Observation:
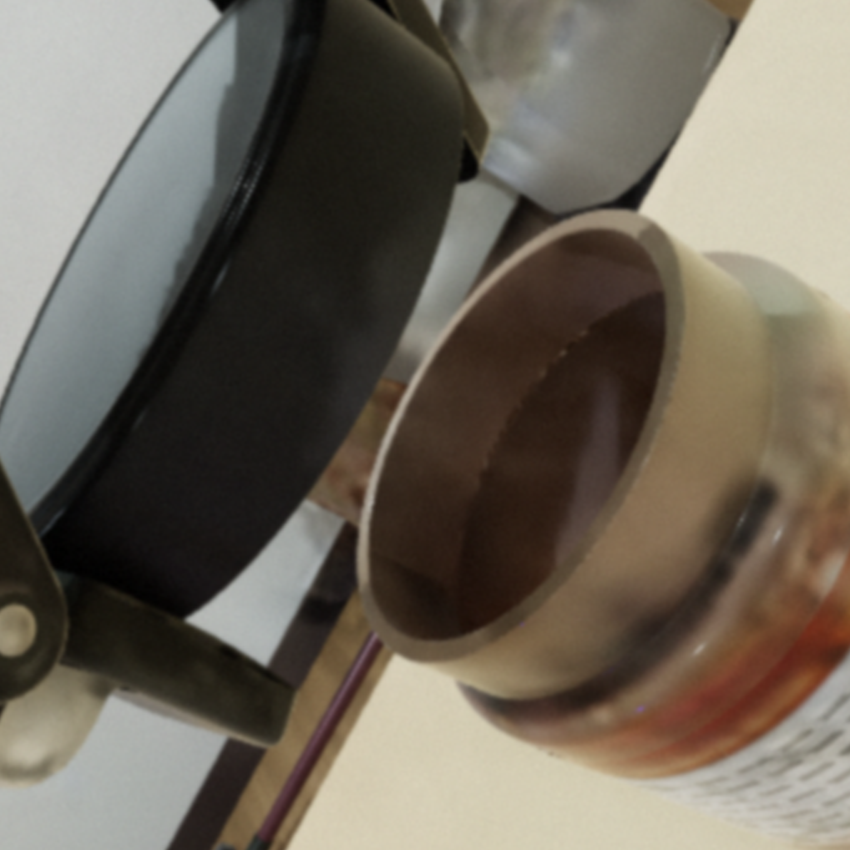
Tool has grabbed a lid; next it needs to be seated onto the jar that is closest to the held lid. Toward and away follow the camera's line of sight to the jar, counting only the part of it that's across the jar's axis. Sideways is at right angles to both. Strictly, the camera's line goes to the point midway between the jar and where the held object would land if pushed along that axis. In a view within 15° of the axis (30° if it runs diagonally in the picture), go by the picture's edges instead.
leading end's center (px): [249, 343]
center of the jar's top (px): [493, 431]
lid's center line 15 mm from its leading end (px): [136, 277]
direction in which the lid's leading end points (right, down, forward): [0.79, 0.40, 0.47]
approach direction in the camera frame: [0.83, 0.37, 0.41]
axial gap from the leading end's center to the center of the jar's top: 37.0 mm
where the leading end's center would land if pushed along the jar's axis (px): [492, 471]
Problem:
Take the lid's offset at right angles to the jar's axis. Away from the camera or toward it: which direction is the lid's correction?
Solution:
Away from the camera.
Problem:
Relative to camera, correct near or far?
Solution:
Far
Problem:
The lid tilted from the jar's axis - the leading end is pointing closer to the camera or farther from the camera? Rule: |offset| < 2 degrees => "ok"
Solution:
farther
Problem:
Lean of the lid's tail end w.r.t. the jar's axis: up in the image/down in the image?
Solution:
up
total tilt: 4 degrees
